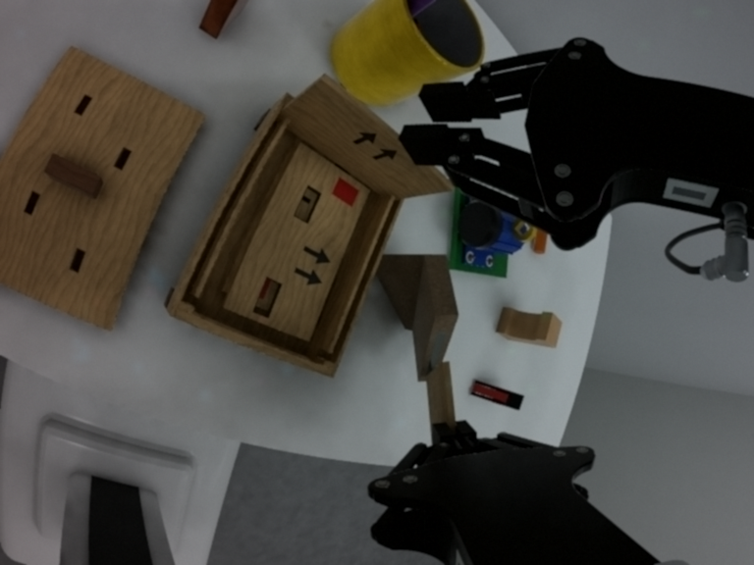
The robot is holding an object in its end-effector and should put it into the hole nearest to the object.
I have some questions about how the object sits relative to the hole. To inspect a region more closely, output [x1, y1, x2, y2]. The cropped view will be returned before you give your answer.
[380, 300, 500, 420]
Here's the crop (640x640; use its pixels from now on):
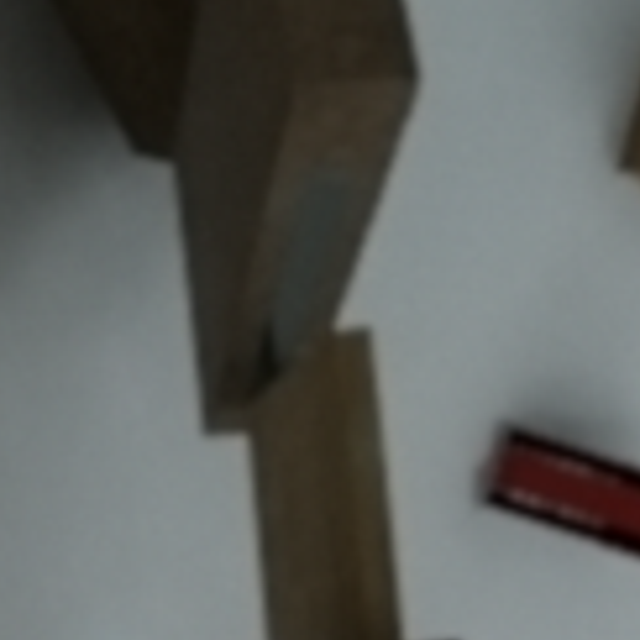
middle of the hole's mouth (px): (293, 302)
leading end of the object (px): (300, 371)
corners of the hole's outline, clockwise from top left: (308, 183), (353, 181), (281, 397), (244, 400)
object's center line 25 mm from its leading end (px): (322, 591)
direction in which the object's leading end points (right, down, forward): [-0.06, -0.92, 0.39]
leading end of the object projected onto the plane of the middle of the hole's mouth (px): (291, 301)
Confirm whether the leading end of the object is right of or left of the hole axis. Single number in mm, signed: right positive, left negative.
0
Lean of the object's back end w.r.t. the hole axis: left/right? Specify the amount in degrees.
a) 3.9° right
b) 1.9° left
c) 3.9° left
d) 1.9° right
b
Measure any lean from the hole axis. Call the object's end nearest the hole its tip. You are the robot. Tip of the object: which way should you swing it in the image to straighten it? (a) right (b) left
b
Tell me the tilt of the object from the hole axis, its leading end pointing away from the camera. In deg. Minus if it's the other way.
-15.5
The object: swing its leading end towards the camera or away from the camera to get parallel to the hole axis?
away
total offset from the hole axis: 0 mm
